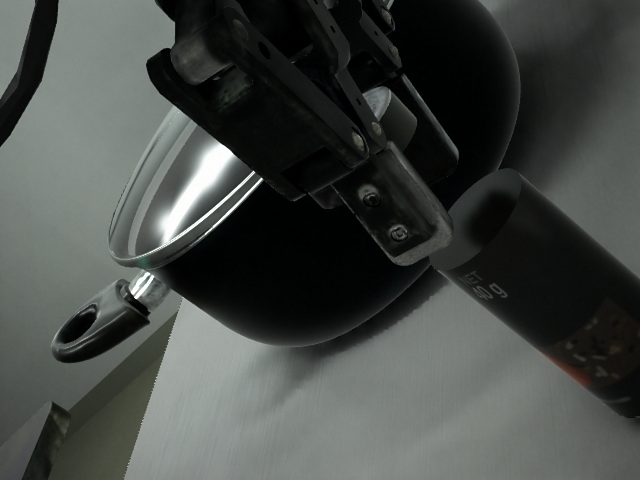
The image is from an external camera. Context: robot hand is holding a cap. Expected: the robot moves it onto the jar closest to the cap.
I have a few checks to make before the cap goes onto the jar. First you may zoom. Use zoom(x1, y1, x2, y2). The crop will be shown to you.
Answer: zoom(180, 120, 530, 470)
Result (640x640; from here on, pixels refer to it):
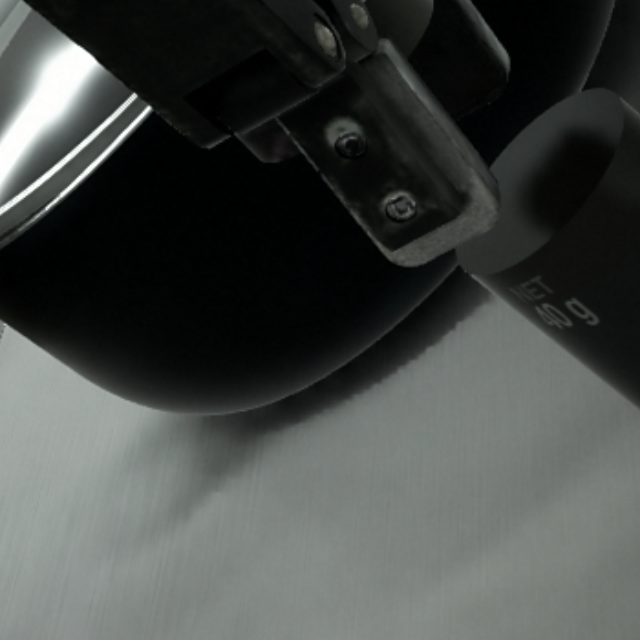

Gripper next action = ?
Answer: Tilt the cap's back end 6° down in the image, pivoting on its leading end. Move the cap 7 mm up in the image and 6 mm towards the camera. Then slide it straight on.

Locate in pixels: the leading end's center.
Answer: [342, 75]

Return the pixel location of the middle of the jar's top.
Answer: [537, 180]

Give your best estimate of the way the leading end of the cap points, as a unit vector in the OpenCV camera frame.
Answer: [0.68, 0.66, 0.32]

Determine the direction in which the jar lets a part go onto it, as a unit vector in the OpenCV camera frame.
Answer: [0.75, 0.58, 0.32]

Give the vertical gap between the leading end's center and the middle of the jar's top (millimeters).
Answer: 38

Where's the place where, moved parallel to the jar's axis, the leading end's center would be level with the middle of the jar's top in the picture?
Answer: [498, 203]

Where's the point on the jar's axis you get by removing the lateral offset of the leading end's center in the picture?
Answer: [379, 48]
